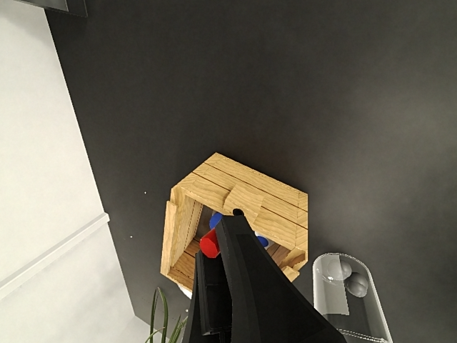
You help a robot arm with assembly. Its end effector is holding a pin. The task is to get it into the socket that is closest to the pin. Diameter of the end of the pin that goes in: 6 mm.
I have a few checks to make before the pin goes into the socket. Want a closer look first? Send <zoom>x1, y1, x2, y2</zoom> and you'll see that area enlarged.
<zoom>200, 150, 300, 250</zoom>
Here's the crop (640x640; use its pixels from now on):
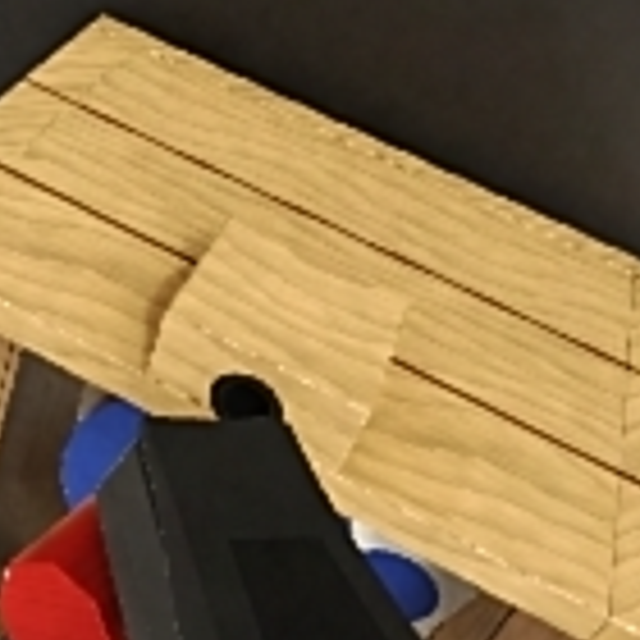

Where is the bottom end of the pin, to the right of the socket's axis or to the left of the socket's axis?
right

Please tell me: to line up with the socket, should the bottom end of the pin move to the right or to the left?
left

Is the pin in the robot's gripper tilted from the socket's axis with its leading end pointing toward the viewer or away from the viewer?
away

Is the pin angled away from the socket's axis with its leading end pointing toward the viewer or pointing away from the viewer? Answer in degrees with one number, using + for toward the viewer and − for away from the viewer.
-8

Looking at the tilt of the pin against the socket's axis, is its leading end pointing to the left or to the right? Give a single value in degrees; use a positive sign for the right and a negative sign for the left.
13
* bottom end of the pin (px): (264, 426)
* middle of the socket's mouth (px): (245, 405)
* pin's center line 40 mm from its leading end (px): (87, 593)
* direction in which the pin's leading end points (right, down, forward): [0.53, -0.23, 0.82]
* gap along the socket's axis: 1.9 mm
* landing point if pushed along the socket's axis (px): (269, 416)
